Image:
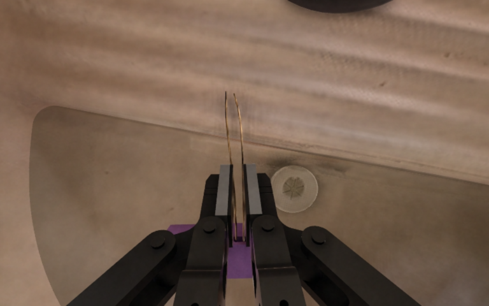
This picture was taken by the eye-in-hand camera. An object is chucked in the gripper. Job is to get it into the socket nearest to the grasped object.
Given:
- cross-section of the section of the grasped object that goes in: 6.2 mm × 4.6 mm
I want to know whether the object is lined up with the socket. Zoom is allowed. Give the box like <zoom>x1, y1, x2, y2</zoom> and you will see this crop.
<zoom>190, 160, 290, 260</zoom>
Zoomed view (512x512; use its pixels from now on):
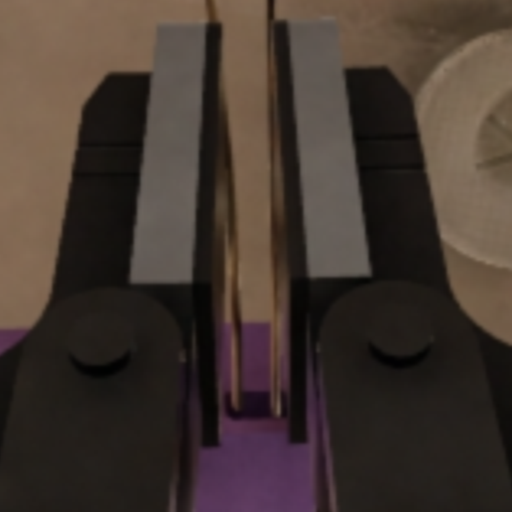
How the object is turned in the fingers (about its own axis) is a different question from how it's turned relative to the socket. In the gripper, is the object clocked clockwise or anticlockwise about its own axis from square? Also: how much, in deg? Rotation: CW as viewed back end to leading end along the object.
Can't tell exactly from this view: probably between 19 degrees clockwise and 10 degrees anticlockwise. A closer look or another angle would help.
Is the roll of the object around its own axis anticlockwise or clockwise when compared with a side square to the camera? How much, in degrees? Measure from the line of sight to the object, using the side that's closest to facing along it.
Can't tell exactly from this view: probably between 26 degrees clockwise and 3 degrees anticlockwise. I'd look again from closer, or from another side.
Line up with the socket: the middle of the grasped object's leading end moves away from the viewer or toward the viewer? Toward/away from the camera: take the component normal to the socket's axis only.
Away
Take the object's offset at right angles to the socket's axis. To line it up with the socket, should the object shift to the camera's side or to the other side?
the other side
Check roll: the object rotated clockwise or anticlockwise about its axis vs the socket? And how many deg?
Hard to tell from this view: somewhere between 4 degrees clockwise and 24 degrees anticlockwise. I'd look again from closer, or from another side.
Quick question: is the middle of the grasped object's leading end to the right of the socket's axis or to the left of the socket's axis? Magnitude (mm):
0.2 mm left
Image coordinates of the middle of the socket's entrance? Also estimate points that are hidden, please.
(258, 404)
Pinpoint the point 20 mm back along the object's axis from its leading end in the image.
(247, 239)
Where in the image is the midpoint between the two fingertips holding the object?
(248, 130)
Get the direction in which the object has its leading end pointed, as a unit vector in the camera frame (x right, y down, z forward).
[0.05, 0.99, 0.13]
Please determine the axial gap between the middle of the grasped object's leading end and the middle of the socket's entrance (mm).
0.9
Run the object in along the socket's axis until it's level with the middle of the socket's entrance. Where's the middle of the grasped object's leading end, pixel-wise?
(257, 416)
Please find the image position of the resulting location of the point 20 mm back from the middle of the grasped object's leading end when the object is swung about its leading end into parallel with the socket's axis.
(250, 240)
